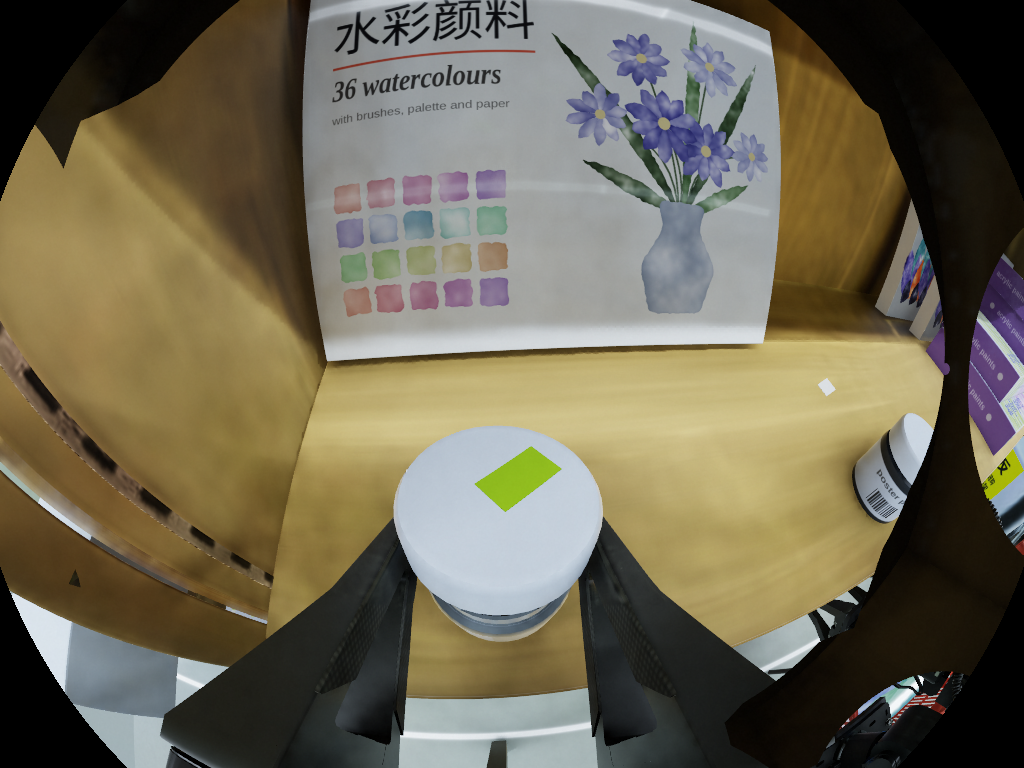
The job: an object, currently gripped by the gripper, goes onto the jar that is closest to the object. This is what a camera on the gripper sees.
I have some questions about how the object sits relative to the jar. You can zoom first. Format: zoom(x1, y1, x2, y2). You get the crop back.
zoom(370, 340, 680, 650)
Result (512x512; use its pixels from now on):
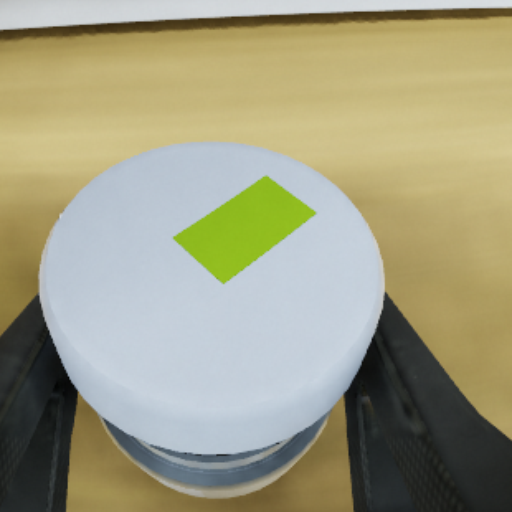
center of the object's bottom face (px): (211, 309)
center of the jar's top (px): (212, 347)
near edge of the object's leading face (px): (222, 456)
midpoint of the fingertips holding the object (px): (210, 313)
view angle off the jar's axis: 17 deg
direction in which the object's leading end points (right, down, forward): [-0.03, 0.81, 0.59]
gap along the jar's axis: 17.0 mm
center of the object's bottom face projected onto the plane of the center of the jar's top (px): (213, 343)
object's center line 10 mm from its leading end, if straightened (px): (210, 283)
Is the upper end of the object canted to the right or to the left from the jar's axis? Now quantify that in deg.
right, 2 deg
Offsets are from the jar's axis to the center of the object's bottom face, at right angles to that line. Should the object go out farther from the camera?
No
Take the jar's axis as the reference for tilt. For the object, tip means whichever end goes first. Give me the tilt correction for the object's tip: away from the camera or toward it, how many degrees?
Away from the camera, 11°
